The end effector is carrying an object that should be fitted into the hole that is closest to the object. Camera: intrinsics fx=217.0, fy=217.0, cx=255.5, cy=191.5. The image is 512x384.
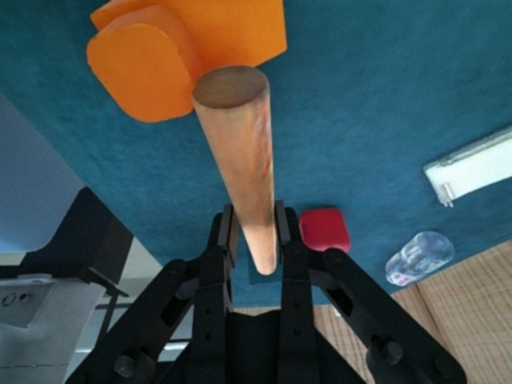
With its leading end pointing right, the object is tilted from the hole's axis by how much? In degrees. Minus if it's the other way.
1.5
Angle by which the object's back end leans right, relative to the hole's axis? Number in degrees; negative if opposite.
-1.5
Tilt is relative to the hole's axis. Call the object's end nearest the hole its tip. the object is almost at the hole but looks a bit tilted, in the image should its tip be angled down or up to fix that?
its tip should be angled up.
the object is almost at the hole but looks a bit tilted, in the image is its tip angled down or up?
its tip is angled down.
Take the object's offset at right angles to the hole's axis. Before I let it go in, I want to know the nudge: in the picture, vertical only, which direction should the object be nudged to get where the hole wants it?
Up
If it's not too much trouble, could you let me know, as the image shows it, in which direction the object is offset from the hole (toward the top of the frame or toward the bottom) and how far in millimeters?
Toward the bottom of the frame, 3 mm
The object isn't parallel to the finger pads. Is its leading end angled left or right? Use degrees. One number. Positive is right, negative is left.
0.2
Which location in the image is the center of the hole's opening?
(265, 262)
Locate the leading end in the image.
(266, 264)
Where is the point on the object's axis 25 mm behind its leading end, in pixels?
(265, 259)
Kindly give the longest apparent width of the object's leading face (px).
21
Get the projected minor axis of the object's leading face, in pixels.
20
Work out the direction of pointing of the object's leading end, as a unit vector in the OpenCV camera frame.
[0.09, 0.52, 0.85]
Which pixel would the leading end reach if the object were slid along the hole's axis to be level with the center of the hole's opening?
(266, 265)
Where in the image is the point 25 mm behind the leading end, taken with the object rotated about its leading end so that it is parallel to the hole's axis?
(265, 262)
